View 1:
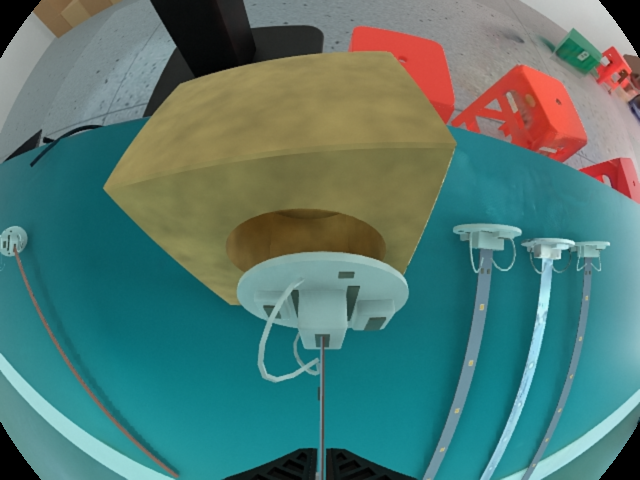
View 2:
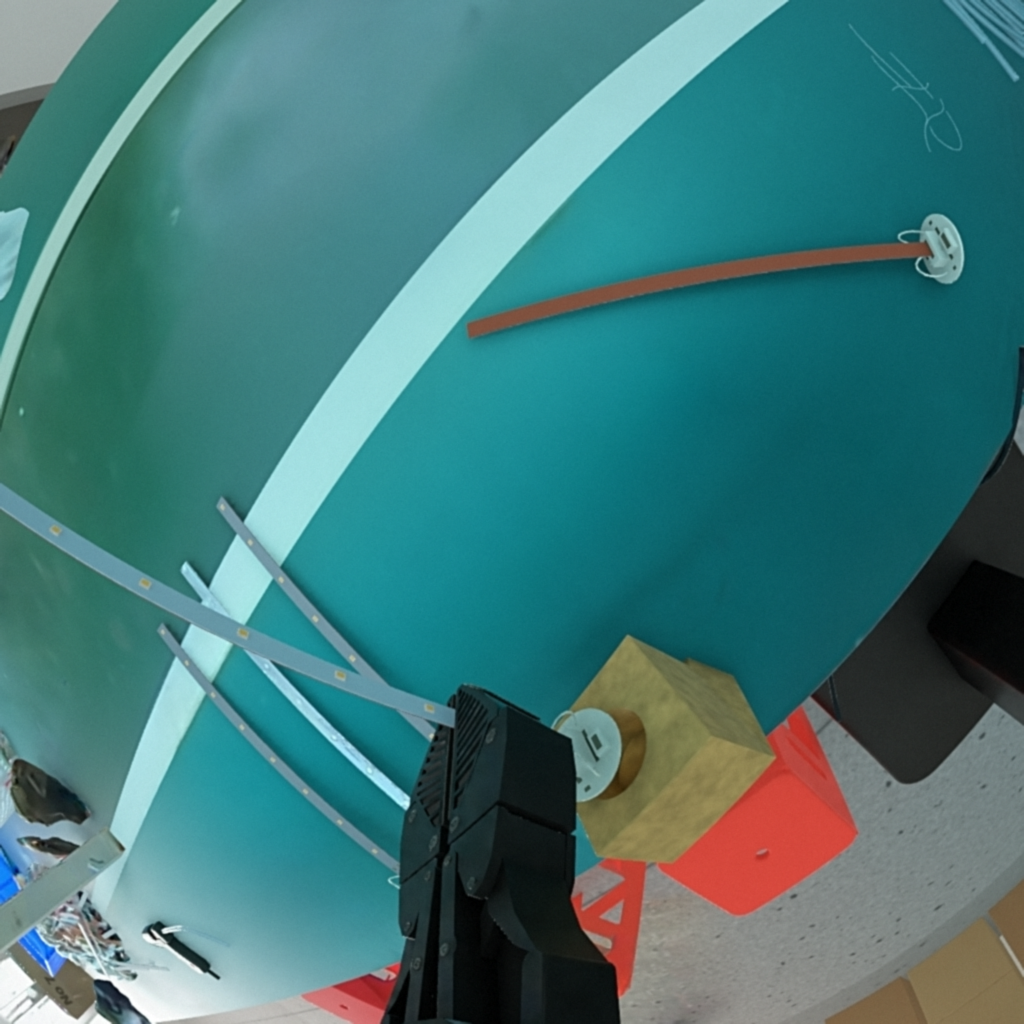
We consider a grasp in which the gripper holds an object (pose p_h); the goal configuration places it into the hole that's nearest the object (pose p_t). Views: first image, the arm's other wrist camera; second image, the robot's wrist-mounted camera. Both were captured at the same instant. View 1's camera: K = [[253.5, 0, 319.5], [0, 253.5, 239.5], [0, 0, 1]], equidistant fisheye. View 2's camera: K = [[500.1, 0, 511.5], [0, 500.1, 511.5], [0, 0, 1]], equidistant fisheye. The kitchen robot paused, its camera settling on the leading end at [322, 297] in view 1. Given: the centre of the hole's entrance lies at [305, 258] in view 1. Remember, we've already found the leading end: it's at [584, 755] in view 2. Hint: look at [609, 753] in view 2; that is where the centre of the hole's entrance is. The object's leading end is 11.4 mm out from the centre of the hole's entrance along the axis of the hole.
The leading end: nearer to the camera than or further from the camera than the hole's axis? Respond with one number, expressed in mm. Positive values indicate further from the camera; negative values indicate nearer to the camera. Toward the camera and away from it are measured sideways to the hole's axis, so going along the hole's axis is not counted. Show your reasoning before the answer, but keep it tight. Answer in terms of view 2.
View 2: leading end at [584, 755], hole at [609, 753]
View 1: leading end at [322, 297], hole at [305, 258]
Let g be the gap along the axis, d the offset away from view 2's camera, and s the offset downward in view 2
s ≈ 3.9 mm
In view 2 it looks 9.8 mm out along the axis: 0.74 g + 0.67 d - 0.01 s = 9.8
In view 1 it looks 4.4 mm across the axis (right is positive): 0.66 d + 0.75 s = 4.4
Solving: g = 11.3 mm, d = 2.2 mm
So: 2.2

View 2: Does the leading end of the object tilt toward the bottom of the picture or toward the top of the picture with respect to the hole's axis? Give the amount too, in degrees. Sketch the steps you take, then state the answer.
Leading end at [584, 755]
50 mm back along its center line: [492, 730]
If it were straight, that would be at [488, 723]
The difference has a component of 5.2 px toward the bottom of the picture
At about 2.57 px/mm, that's 5.2 / 2.57 = 2.0 mm
Its rear end leans asin(2.0 / 50) = 2° that way, so its leading end points toward the top of the picture
So: 2° up

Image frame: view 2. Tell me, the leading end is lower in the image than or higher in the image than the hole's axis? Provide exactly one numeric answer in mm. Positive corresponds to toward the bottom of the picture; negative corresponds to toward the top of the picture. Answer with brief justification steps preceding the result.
Leading end at [584, 755], hole at [609, 753]
Gap along the axis ≈ 11.4 mm
Pushed straight in, it lands at [603, 760]
Its miss has a component of 8.7 px toward the bottom of the picture
Scale that way ≈ 2.2 px/mm
Offset = 8.7 / 2.2 = 4.0 mm
So: 4.0

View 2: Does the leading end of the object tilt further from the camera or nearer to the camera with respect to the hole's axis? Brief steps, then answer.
If it were straight, the object would be seen about 50° from end-on
It's seen about 45° from end-on
Its rear end leans 50 - 45 = 5° nearer to the camera, so its leading end points further from the camera
So: Further

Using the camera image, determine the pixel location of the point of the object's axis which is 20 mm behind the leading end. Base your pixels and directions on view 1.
[322, 378]

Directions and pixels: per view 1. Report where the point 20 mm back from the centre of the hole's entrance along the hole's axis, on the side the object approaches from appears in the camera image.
[304, 332]

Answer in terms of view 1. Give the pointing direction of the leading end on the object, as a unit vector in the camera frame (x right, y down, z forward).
[0.01, -0.80, 0.60]

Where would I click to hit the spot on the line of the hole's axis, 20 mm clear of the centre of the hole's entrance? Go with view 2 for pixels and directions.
[576, 742]

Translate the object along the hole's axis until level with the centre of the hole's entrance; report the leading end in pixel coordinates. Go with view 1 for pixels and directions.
[321, 257]
